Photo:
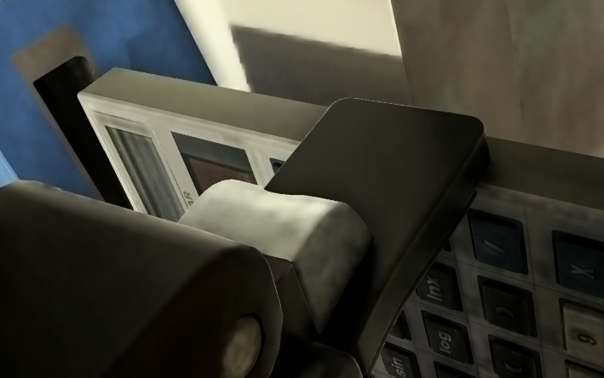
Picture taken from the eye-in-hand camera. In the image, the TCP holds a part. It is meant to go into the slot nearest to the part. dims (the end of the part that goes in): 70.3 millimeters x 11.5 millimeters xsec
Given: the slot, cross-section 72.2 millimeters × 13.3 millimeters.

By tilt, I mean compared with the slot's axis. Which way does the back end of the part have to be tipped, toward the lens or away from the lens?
Toward the lens
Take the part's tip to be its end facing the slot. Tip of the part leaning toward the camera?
Yes
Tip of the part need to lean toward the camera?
No
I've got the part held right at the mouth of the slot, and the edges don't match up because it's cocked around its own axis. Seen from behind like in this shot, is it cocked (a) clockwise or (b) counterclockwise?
b
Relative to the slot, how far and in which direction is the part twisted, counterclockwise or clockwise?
It's twisted 2° counterclockwise.
